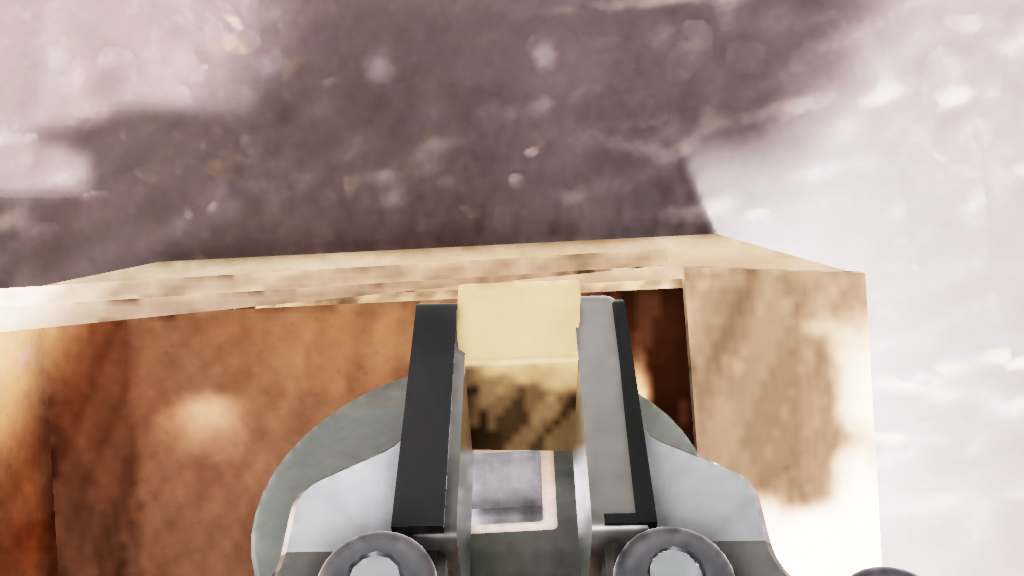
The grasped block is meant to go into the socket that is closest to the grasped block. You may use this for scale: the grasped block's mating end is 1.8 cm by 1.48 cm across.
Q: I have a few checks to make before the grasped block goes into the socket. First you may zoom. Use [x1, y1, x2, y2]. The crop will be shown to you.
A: [320, 210, 680, 570]
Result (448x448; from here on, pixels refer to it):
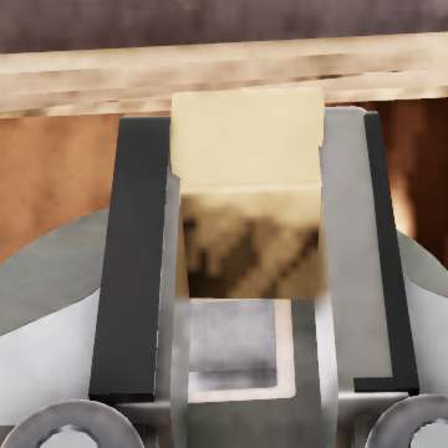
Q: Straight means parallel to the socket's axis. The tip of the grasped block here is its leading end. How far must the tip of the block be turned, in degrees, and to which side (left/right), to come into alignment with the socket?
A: 4 degrees, right
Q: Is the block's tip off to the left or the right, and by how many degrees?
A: The left, 4°
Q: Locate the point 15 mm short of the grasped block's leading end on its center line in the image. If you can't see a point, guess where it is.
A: (255,164)
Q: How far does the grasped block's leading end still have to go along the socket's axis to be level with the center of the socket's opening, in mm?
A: 14.2 mm
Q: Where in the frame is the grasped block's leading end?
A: (252,248)
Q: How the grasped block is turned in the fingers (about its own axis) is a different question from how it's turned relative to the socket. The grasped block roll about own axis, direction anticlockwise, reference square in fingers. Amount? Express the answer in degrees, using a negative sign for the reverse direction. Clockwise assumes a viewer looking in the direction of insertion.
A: -1
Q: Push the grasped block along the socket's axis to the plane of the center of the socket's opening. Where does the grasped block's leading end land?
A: (260,339)
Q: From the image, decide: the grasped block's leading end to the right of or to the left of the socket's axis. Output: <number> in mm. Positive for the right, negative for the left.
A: +7.7
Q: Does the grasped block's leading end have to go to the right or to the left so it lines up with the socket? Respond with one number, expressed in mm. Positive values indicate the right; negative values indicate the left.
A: -7.7
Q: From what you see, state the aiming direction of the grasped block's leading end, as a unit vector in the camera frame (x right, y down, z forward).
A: [-0.01, 0.71, 0.71]
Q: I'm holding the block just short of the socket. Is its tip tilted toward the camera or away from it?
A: Away from the camera.
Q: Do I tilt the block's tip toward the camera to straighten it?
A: Yes.
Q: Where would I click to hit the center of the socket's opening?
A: (199,344)
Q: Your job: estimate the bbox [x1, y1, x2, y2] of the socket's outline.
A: [116, 298, 277, 396]
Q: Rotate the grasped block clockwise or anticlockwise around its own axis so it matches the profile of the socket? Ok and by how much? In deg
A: 0°
